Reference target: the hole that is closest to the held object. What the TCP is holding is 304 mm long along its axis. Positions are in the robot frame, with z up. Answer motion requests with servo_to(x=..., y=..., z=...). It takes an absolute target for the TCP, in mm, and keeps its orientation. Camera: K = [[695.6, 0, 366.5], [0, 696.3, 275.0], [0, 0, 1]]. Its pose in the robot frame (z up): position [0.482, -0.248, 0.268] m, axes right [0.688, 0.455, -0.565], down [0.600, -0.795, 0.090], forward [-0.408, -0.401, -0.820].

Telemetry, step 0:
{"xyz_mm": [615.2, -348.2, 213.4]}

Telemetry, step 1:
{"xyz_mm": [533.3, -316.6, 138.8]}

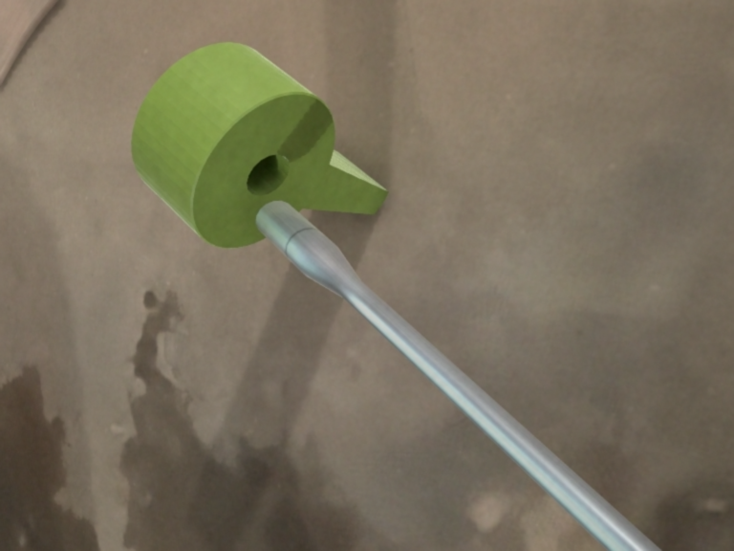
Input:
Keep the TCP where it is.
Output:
servo_to(x=533.3, y=-316.6, z=138.8)
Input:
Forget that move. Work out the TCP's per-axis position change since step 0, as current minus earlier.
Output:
[-81.9, 31.6, -74.6]
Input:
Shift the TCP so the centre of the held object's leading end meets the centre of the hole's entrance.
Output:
servo_to(x=519.7, y=-308.0, z=134.4)
